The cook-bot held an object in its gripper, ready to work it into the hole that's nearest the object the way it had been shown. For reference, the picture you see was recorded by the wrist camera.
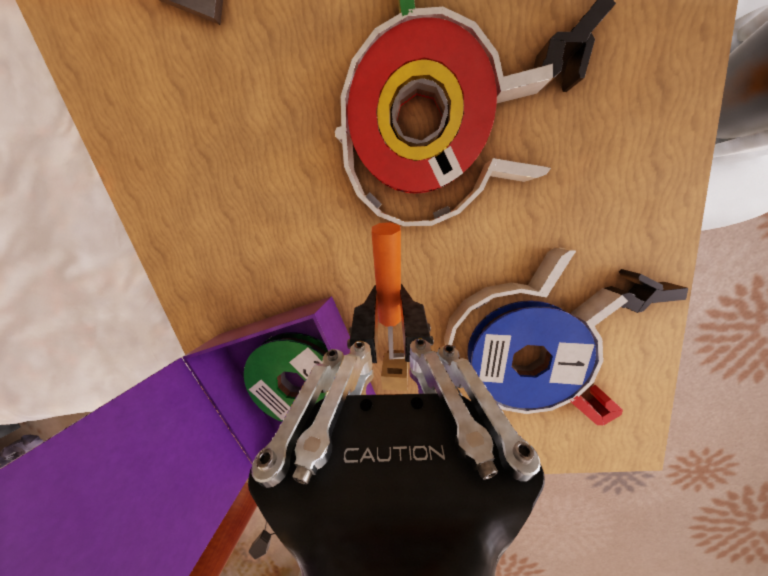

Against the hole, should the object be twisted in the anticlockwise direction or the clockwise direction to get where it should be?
clockwise

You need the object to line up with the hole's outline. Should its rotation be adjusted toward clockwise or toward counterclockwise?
It should be adjusted toward clockwise.

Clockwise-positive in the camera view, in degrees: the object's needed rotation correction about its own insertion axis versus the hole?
8°

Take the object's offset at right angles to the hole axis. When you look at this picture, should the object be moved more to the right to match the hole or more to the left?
left

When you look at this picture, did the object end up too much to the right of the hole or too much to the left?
right

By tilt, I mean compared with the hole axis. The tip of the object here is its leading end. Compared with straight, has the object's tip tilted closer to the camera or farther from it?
Farther from the camera.

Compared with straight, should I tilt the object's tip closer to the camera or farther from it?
Closer to the camera.

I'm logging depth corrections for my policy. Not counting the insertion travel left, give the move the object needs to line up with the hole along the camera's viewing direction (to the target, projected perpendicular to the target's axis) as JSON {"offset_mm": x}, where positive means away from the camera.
{"offset_mm": 3}
